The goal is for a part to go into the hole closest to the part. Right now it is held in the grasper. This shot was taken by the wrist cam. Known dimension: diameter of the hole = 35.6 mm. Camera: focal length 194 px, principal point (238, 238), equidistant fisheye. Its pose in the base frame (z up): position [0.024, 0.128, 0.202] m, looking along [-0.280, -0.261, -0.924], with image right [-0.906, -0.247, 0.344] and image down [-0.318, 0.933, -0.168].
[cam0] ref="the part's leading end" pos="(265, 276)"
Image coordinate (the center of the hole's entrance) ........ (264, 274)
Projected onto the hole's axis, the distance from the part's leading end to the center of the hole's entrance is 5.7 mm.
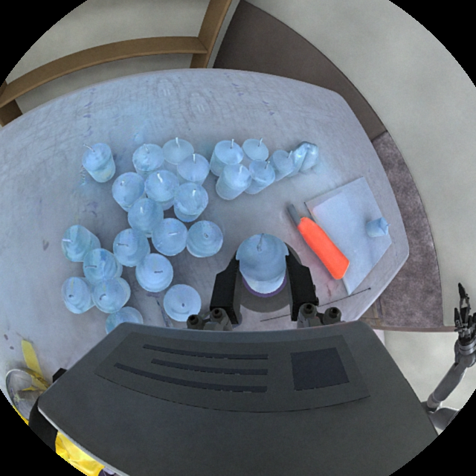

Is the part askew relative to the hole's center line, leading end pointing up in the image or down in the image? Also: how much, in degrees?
14 deg down
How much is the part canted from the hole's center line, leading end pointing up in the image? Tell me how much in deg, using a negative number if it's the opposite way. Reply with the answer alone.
-14
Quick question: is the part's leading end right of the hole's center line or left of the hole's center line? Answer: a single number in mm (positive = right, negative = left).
0.5
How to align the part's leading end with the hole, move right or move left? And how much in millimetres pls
0.5 mm left
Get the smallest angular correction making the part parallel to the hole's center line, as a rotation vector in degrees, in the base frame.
[-12, -3, 7]
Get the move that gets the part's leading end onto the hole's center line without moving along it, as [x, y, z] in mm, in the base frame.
[1.0, -2.3, -0.6]
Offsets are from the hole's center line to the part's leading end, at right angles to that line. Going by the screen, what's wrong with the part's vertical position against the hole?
It's low
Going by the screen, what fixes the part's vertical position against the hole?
Bring it higher
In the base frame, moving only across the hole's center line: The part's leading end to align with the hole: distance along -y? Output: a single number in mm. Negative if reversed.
2.3
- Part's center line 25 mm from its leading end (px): (263, 264)
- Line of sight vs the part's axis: 21 deg
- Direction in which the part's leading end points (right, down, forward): [0.18, 0.54, 0.83]
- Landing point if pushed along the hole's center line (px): (265, 276)
